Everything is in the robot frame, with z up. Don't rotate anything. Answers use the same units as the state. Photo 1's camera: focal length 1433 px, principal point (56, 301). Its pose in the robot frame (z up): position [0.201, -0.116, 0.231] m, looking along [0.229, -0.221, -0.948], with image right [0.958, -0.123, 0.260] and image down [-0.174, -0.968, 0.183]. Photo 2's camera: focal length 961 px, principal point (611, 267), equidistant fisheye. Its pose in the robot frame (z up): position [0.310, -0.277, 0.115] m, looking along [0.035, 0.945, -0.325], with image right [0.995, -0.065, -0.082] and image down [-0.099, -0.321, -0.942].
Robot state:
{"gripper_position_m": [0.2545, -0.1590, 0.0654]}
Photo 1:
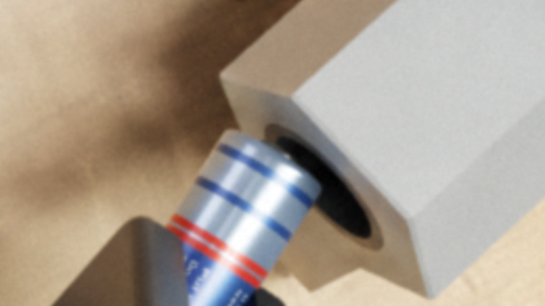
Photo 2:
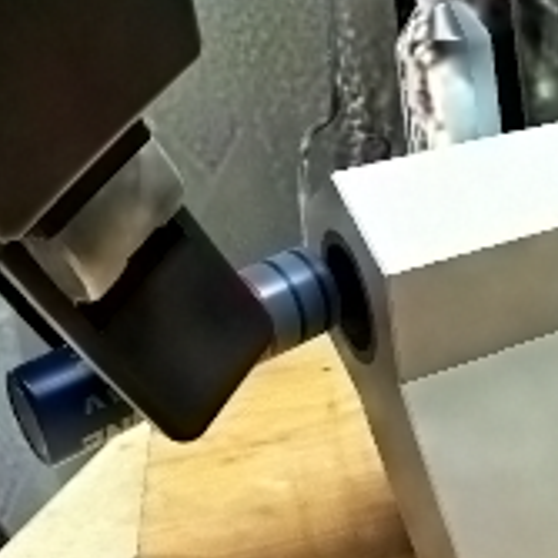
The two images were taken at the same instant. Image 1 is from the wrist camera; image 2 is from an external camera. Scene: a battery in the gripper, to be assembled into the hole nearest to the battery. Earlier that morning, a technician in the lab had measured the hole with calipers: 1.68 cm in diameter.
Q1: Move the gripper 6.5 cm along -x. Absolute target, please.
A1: [0.1895, -0.1590, 0.0654]
